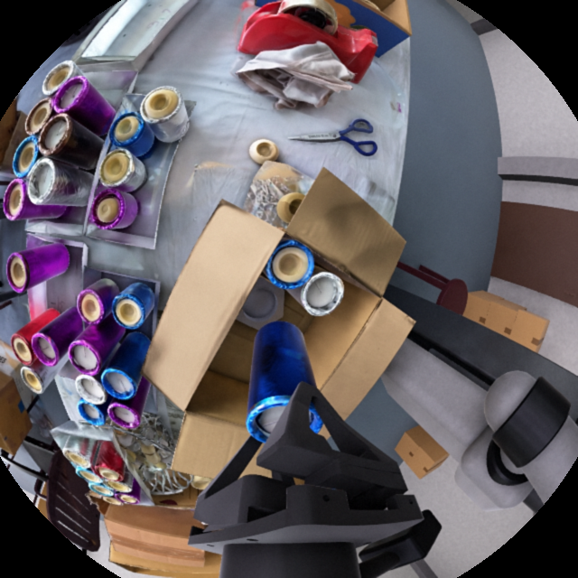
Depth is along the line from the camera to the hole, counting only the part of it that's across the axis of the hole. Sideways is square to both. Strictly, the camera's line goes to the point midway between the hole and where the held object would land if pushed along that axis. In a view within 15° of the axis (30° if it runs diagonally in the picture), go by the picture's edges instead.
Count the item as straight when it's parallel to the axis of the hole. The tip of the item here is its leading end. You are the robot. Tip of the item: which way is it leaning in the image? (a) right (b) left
a
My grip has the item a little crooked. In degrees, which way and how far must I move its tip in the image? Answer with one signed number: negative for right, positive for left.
13°
